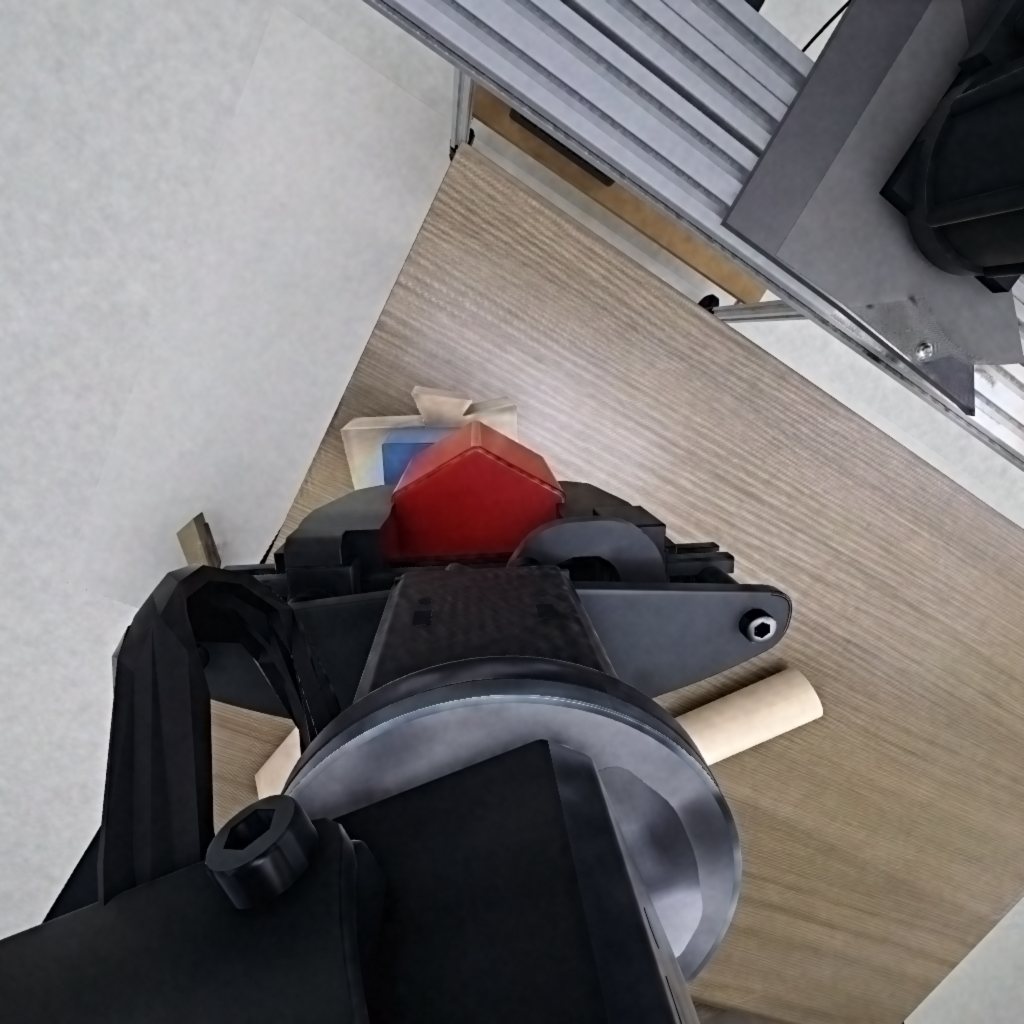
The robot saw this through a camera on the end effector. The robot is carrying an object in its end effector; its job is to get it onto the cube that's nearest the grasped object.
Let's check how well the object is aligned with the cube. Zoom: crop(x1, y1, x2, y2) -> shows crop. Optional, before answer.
crop(310, 360, 600, 650)
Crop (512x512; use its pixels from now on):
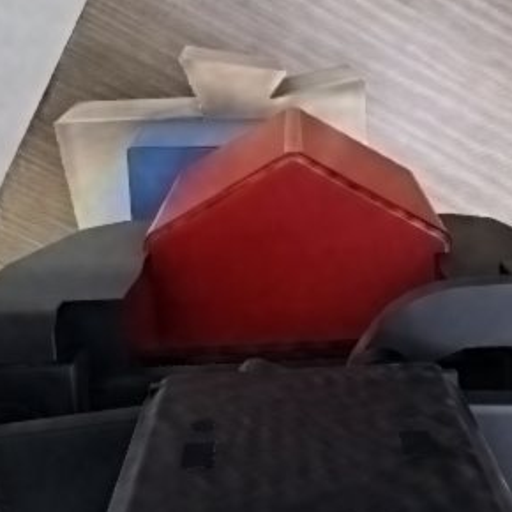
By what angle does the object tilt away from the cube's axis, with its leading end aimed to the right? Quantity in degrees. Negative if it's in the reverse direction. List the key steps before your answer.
Leading end at (295, 237)
30 mm back along its center line: (296, 294)
If it were straight, that would be at (308, 295)
The difference has a component of 12.1 px to the left
At about 7.1 px/mm, that's 12.1 / 7.1 = 1.7 mm
Its back end leans asin(1.7 / 30) = 3° that way, so its leading end points to the right
Answer: 3
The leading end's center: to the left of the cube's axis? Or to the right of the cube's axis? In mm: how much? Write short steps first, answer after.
Leading end at (295, 237), cube at (219, 233)
Gap along the axis ≈ 3.9 mm
Pushed straight on, it lands at (294, 230)
Its miss has a component of 74.1 px to the right
Scale that way ≈ 5.78 px/mm
Offset = 74.1 / 5.78 = 12.8 mm
Answer: Right, 12.8 mm
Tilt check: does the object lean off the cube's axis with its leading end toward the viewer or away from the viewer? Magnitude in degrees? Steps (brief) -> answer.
If it were straight, the object would be seen about 16° from end-on
It's seen about 16° from end-on
Its back end leans 16 - 16 = 0°
Answer: 0°
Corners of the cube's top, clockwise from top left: (124, 146), (305, 143), (307, 313), (136, 320)
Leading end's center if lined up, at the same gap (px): (219, 239)
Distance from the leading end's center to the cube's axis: 12.8 mm
